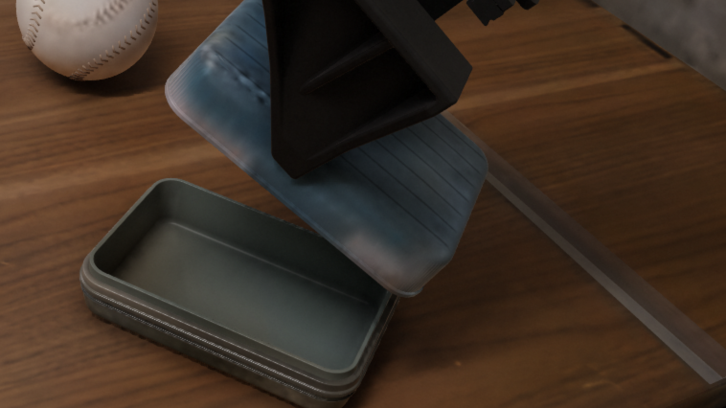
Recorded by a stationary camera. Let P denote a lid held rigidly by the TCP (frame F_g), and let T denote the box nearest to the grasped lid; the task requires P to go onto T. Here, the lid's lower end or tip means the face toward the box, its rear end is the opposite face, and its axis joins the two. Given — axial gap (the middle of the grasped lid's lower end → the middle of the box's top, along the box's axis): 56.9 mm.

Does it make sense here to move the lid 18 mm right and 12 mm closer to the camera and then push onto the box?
No. That move goes the wrong way. Tilt the lid's rear end 23.0° left and 8.3° farther from the camera, pivoting on its lower end. Shift the lid 18 mm left and 12 mm closer to the camera. Then guide it straight on.
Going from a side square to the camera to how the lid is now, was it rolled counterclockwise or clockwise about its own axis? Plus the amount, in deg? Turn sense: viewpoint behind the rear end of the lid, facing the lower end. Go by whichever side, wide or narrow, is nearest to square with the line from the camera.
Counterclockwise, 6.5°
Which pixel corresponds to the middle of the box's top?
(247, 266)
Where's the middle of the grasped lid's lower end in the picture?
(321, 147)
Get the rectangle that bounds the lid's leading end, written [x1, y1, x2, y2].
[151, 2, 463, 311]
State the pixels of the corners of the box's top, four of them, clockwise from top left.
(163, 171), (404, 267), (349, 381), (78, 264)
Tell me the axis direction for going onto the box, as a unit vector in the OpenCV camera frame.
[-0.15, 0.75, 0.65]
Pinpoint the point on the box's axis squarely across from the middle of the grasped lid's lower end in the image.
(271, 153)
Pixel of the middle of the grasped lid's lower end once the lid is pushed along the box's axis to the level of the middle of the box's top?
(293, 258)
